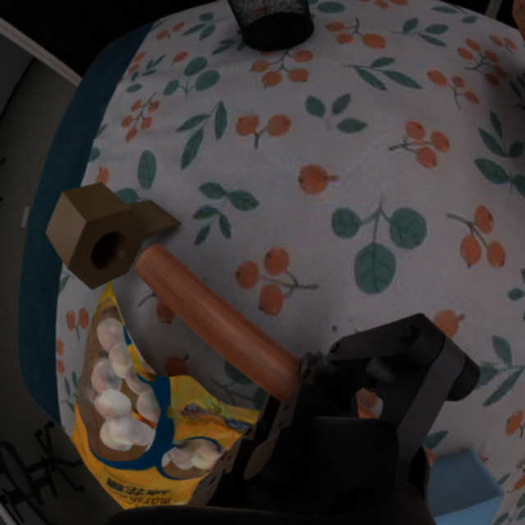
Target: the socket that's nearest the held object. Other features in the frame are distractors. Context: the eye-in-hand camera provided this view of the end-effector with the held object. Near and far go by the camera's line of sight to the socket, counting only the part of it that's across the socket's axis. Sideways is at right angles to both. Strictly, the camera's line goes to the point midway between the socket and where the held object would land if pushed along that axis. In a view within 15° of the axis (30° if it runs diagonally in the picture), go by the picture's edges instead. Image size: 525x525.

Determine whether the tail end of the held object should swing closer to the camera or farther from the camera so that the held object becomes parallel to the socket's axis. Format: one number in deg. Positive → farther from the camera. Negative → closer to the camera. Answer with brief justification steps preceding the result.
If it were straight, the held object would be seen about 54° from end-on
It's seen about 62° from end-on
Its tail end leans 62 - 54 = 8° farther from the camera, so its leading end points closer to the camera
Answer: -8
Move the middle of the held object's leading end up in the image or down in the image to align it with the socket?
Down
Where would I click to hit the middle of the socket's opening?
x=109, y=251
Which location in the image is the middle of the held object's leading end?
x=149, y=259
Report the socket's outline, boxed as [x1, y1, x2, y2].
[91, 231, 126, 269]
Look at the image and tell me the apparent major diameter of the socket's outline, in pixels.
43
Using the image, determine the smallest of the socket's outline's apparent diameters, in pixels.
29
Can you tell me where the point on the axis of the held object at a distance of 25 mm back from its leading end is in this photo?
x=175, y=283
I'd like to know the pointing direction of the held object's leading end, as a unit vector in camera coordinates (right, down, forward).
[-0.78, -0.61, 0.15]
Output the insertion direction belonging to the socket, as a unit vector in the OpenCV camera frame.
[-0.79, -0.55, 0.27]
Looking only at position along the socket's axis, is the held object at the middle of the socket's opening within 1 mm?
No
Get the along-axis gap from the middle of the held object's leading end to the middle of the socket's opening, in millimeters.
30.3
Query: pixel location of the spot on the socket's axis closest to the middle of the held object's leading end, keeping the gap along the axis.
x=132, y=275
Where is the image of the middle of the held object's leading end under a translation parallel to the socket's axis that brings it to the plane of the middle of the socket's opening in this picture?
x=125, y=236
